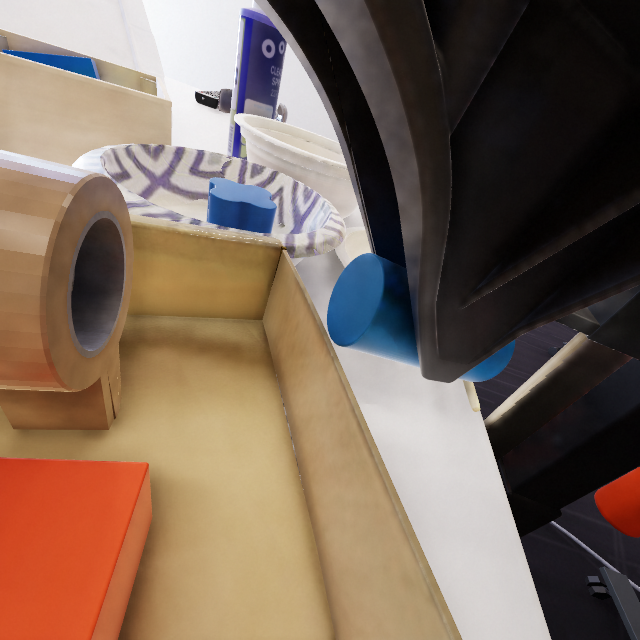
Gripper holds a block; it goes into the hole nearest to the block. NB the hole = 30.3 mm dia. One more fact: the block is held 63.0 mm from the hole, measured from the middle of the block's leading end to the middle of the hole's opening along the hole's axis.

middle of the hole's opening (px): (102, 285)
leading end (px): (351, 298)
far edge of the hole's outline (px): (123, 286)
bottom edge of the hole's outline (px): (95, 349)
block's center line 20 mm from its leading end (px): (400, 316)
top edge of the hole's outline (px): (110, 219)
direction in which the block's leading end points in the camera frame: [-0.86, -0.27, -0.43]
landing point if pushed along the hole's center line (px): (108, 259)
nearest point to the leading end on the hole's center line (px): (350, 319)
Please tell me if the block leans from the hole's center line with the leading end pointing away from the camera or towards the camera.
towards
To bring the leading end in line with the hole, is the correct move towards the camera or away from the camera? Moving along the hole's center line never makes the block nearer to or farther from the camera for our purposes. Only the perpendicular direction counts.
towards
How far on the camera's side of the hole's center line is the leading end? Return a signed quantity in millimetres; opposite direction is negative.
-2
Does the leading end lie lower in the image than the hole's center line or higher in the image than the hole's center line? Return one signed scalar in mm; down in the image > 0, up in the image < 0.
-6
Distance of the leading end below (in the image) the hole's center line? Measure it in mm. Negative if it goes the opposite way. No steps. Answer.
-6
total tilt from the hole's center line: 11 degrees
